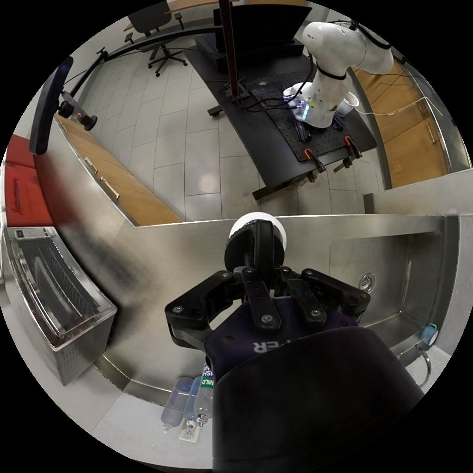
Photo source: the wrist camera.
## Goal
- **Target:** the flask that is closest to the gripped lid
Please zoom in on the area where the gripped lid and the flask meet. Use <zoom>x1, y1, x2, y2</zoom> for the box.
<zoom>210, 190, 330, 310</zoom>
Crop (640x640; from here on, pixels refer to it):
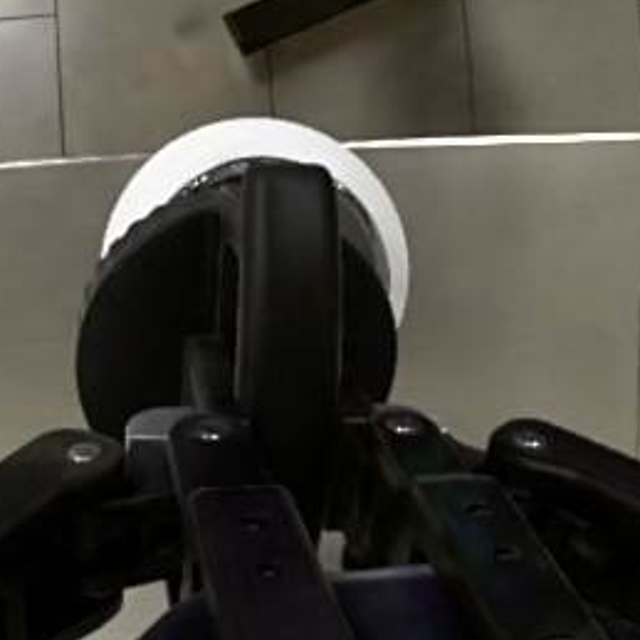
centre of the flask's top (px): (267, 284)
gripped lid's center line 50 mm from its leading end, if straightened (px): (238, 377)
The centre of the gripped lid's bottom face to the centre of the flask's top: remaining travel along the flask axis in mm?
Hard to tell when looking along the axis: about 11 to 35 mm. A look from the side would help.
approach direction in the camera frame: [0.05, -0.05, 1.00]
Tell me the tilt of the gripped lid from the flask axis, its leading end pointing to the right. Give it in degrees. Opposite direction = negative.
-7
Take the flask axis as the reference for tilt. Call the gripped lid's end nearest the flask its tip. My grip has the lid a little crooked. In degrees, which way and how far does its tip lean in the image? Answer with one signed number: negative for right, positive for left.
7°
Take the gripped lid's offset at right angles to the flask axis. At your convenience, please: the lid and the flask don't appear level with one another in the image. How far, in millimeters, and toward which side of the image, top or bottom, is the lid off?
Toward the bottom, 10.4 mm
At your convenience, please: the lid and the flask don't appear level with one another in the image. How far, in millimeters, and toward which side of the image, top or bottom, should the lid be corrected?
Toward the top, 10.4 mm
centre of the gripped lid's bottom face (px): (226, 336)
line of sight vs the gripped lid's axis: 20°
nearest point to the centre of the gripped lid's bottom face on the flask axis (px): (273, 291)
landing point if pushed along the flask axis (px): (223, 325)
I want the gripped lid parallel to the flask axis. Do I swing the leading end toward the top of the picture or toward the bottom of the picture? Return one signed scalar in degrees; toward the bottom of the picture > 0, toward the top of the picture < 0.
9
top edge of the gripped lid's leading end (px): (231, 185)
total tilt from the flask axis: 12°
